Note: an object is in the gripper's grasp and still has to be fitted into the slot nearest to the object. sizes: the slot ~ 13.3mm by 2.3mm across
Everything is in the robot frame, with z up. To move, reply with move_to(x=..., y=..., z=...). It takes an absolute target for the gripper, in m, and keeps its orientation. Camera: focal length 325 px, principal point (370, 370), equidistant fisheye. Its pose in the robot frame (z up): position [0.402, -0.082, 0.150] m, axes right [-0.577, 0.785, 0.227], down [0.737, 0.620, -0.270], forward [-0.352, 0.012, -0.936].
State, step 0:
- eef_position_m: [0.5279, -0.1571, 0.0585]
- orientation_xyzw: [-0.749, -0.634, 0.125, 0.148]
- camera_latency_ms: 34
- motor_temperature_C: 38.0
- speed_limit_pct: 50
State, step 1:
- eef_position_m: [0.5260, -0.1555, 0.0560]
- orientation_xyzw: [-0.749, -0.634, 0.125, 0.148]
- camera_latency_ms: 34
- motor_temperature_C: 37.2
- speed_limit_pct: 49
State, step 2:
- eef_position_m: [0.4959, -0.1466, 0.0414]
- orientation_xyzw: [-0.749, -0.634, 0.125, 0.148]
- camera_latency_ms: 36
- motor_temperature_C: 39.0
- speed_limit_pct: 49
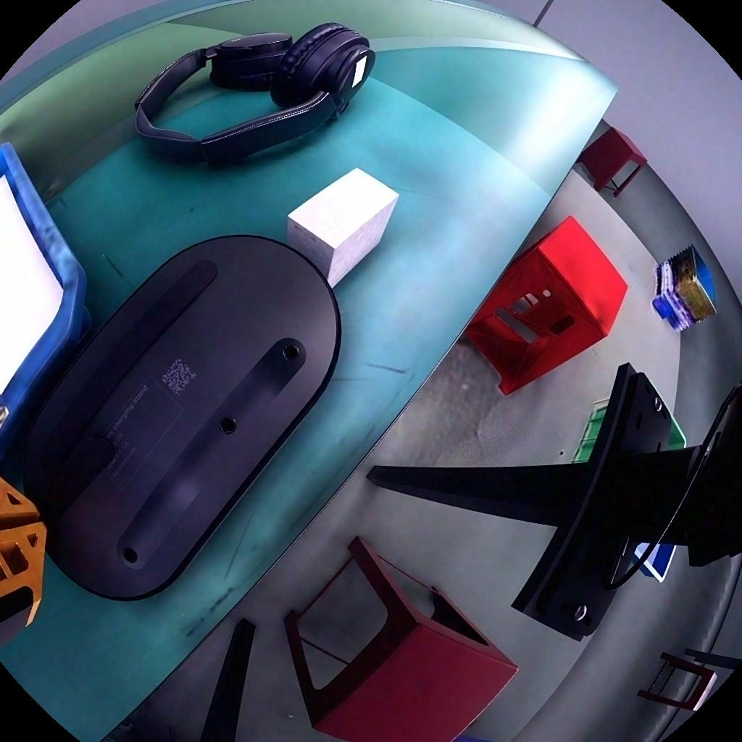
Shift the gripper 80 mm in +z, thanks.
move_to(x=0.4959, y=-0.1466, z=0.1214)

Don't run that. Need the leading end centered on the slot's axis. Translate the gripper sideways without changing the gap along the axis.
move_to(x=0.4959, y=-0.1471, z=0.0413)

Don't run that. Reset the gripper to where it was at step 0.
move_to(x=0.5279, y=-0.1571, z=0.0585)
